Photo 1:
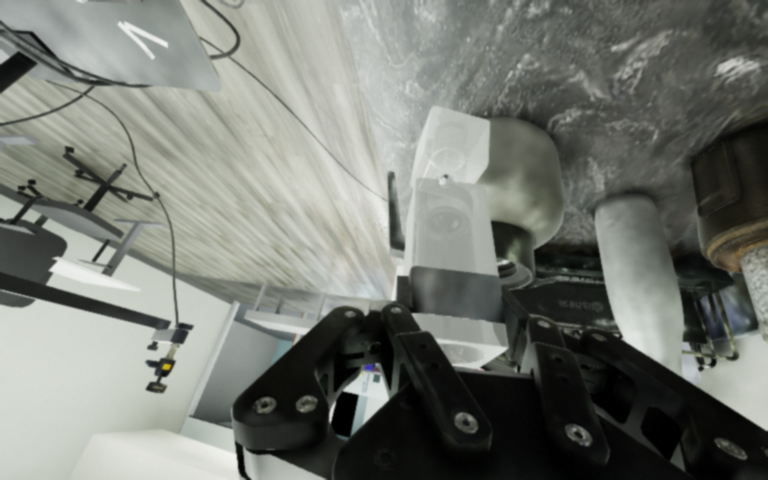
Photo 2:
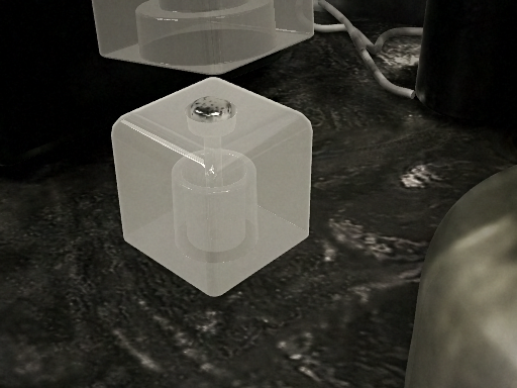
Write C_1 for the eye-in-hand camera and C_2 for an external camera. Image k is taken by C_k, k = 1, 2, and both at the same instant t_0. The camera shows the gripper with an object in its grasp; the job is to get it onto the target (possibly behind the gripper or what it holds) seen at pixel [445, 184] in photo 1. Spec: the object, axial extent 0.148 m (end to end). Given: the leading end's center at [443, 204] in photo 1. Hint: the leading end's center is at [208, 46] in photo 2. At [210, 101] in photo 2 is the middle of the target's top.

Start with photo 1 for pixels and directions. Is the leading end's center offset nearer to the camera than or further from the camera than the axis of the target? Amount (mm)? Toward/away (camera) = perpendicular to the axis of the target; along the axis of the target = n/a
nearer, 0.1 mm
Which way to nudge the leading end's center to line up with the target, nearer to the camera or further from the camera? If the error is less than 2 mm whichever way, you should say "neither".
neither
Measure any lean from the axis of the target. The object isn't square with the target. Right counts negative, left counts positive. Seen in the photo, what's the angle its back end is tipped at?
-6°
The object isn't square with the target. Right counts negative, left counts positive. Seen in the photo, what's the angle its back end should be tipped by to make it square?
6°
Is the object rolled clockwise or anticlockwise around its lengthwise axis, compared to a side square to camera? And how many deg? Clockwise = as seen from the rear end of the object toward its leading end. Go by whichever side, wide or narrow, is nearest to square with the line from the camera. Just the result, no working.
clockwise, 15°
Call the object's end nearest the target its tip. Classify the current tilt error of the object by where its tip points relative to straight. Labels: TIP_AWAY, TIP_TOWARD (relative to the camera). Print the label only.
TIP_AWAY
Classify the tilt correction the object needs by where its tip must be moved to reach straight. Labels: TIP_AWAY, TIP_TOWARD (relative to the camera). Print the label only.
TIP_TOWARD
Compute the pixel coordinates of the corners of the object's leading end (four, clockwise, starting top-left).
[416, 175], [487, 184], [465, 227], [406, 220]
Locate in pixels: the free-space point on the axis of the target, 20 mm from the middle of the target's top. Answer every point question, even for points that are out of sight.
[442, 206]
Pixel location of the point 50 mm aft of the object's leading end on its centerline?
[444, 263]
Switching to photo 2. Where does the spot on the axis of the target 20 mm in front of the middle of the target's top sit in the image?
[208, 40]
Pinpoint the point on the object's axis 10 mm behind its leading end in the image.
[205, 12]
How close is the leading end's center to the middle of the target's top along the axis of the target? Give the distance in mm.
18.2 mm
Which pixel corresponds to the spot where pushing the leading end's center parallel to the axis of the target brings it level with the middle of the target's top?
[210, 101]
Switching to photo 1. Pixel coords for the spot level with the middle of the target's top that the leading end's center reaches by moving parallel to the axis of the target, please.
[445, 184]
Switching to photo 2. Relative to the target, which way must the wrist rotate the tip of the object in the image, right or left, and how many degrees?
Left, 3 degrees
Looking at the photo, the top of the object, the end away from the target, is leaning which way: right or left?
left
